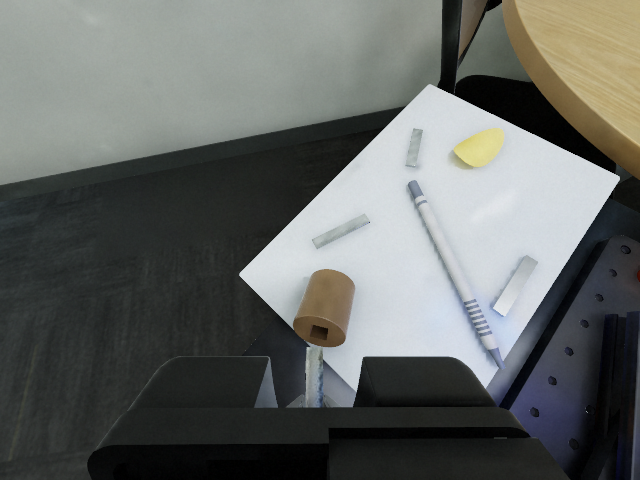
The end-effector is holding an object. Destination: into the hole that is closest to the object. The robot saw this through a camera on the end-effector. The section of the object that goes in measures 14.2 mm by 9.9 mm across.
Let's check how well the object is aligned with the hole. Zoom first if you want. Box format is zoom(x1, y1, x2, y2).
zoom(250, 310, 380, 440)
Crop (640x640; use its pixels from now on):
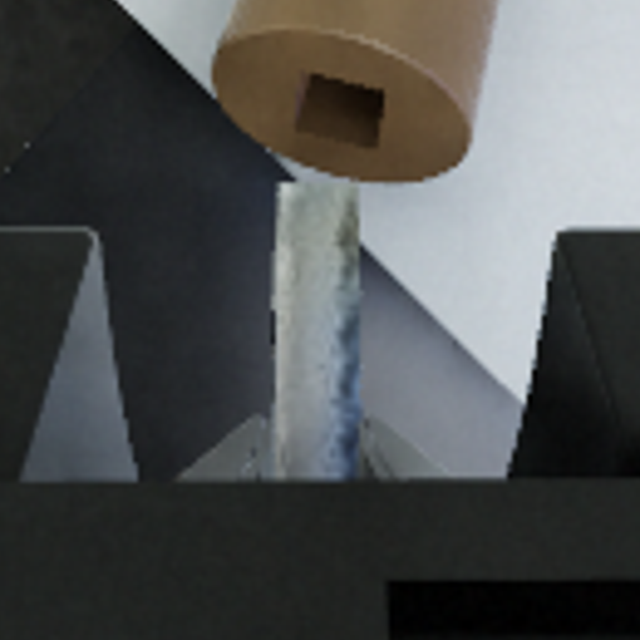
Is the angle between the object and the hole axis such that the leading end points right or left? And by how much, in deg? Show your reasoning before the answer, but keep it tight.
Leading end at [315, 204]
20 mm back along its center line: [314, 376]
If it were straight, that would be at [270, 366]
The difference has a component of 45.9 px right
At about 8.65 px/mm, that's 45.9 / 8.65 = 5.3 mm
Its rear end leans asin(5.3 / 20) = 15° that way, so its leading end points left
Final answer: 15 deg left
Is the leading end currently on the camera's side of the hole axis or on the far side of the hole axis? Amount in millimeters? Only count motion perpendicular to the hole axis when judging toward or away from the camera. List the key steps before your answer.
Leading end at [315, 204], hole at [338, 111]
Gap along the axis ≈ 14.5 mm
Pushed straight in, it lands at [344, 103]
Its miss has a component of 9.6 px towards the camera
Scale that way ≈ 3.73 px/mm
Offset = 9.6 / 3.73 = 2.6 mm
Final answer: 2.6 mm to the camera's side
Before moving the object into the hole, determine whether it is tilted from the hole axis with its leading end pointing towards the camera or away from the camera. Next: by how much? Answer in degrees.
2 deg towards
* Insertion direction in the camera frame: [0.25, -0.63, 0.73]
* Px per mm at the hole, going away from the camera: 3.7
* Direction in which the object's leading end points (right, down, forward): [-0.01, -0.70, 0.71]
